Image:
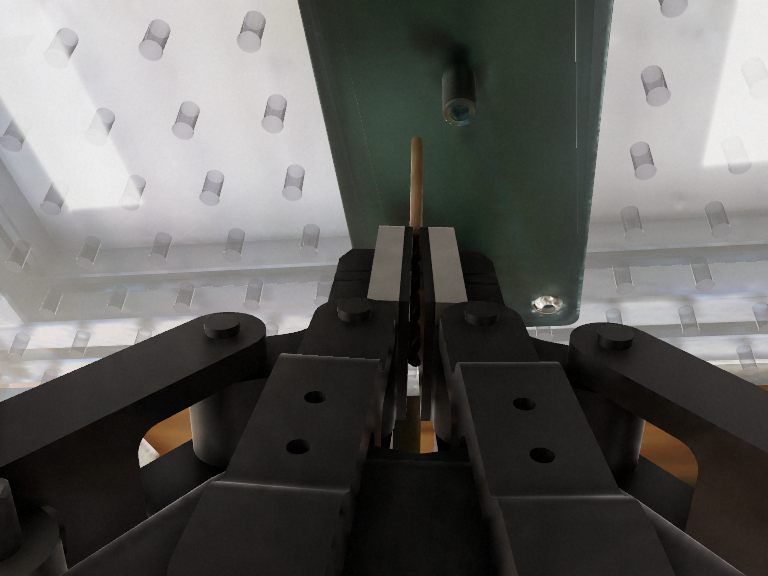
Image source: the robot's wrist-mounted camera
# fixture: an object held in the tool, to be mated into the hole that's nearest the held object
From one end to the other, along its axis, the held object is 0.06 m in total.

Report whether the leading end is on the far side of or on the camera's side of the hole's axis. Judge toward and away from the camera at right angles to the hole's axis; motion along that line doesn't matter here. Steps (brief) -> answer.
Leading end at [417, 140], hole at [460, 113]
Gap along the axis ≈ 11.9 mm
Pushed straight in, it lands at [418, 107]
Its miss has a component of 6.9 px towards the camera
Scale that way ≈ 3.55 px/mm
Offset = 6.9 / 3.55 = 1.9 mm
So: camera's side
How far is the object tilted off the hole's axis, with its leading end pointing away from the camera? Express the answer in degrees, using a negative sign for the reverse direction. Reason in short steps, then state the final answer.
Leading end at [417, 140]
50 mm back along its center line: [414, 320]
If it were straight, that would be at [412, 318]
The difference has a component of 2.2 px away from the camera
At about 3.44 px/mm, that's 2.2 / 3.44 = 0.6 mm
Its back end leans asin(0.6 / 50) = 1° that way, so its leading end points towards the camera
So: -1
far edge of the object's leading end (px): [417, 144]
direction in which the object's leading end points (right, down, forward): [0.04, -0.77, 0.64]
